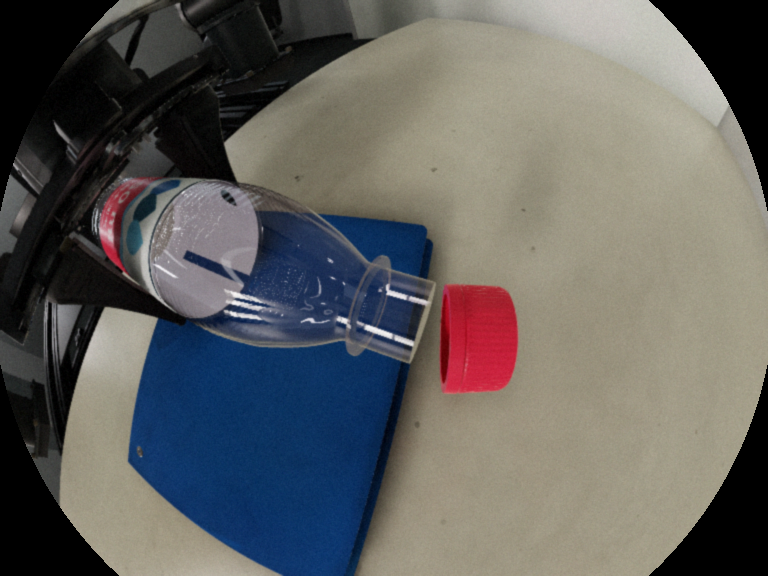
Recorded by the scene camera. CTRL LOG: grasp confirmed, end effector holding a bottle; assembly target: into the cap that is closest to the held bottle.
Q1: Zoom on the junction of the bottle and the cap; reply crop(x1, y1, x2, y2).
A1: crop(200, 220, 520, 540)
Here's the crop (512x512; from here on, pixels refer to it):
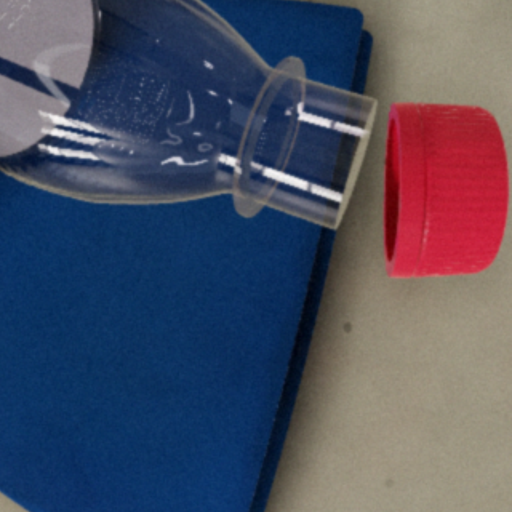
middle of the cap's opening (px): [391, 189]
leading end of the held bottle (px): [357, 165]
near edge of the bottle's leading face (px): [353, 161]
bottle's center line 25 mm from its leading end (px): [235, 125]
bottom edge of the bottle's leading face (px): [335, 229]
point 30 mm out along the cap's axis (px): [229, 184]
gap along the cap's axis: 6 mm
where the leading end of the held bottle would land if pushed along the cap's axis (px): [390, 165]
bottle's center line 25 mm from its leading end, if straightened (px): [226, 161]
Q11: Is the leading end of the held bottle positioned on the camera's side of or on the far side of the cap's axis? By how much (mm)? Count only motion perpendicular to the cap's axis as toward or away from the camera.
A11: Unclear from this view: probably between 4 mm to the camera's side and 8 mm to the far side. A closer look or another angle would help.
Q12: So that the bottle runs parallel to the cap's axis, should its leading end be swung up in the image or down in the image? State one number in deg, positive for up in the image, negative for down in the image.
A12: 17
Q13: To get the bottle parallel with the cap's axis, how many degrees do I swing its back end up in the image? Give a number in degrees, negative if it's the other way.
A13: -17
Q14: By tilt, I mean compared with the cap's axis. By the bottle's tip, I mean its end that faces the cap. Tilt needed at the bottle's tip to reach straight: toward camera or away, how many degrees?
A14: Away, 4°
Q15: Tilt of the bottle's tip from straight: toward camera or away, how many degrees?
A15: Toward, 4°
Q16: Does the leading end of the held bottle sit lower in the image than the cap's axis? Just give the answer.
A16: no
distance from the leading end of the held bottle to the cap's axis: 5 mm
